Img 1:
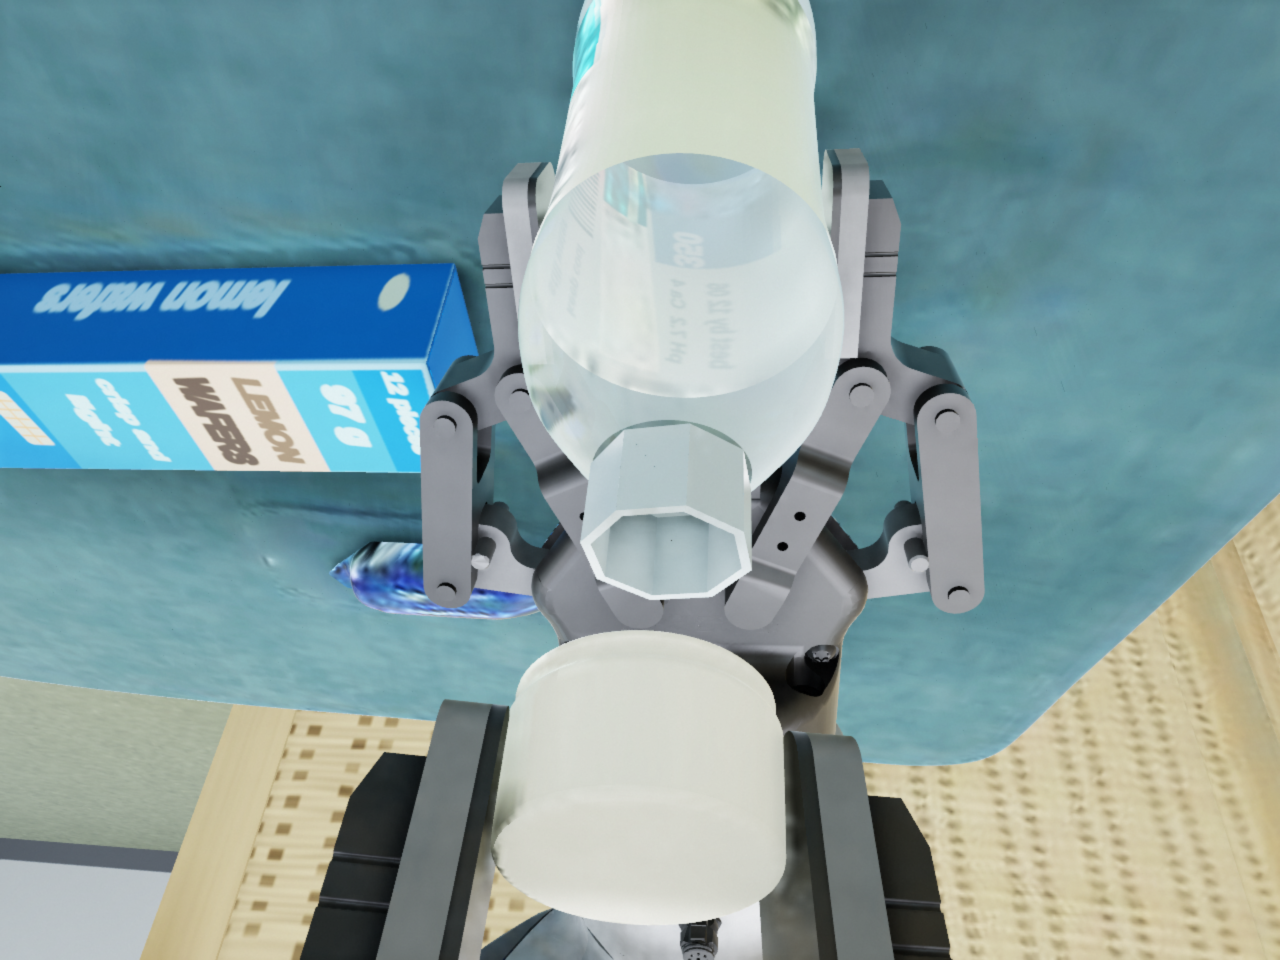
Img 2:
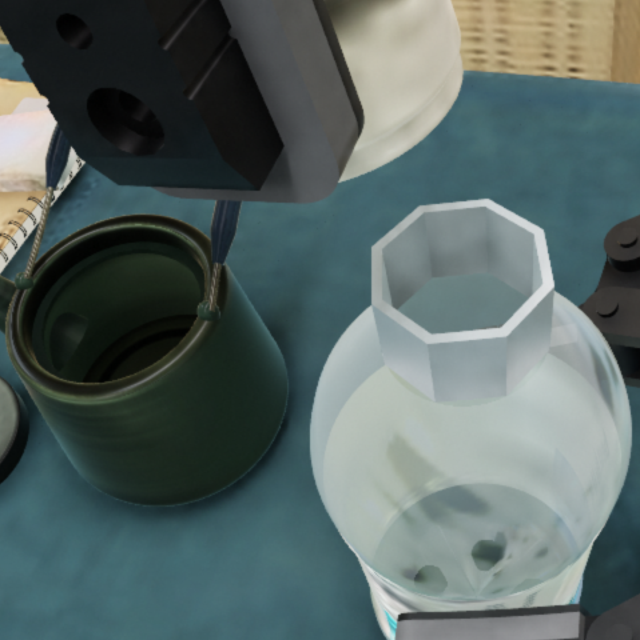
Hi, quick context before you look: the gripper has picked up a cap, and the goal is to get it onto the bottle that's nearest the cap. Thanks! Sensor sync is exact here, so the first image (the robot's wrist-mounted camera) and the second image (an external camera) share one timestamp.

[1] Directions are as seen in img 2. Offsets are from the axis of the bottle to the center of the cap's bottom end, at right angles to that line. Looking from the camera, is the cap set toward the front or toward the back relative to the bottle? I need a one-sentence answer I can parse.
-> It is set toward the back.
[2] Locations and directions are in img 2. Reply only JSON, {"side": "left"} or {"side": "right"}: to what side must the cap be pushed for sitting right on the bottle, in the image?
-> {"side": "right"}
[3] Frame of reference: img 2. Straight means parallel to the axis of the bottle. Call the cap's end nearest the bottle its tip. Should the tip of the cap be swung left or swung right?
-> It should be swung left.
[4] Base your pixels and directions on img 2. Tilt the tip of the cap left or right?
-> Left
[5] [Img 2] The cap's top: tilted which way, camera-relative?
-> Away from the camera.
